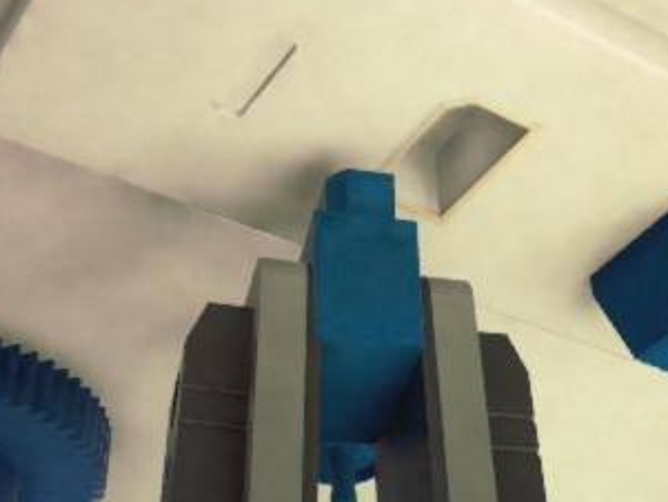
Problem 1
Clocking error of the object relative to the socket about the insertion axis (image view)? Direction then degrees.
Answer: CCW 19 deg

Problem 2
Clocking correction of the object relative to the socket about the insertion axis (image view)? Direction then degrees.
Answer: CW 19 deg

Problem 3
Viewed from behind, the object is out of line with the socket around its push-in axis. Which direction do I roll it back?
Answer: Clockwise

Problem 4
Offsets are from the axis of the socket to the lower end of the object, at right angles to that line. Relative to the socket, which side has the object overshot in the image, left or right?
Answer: Left

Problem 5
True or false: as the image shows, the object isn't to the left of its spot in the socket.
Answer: False

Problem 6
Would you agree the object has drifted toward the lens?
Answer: No
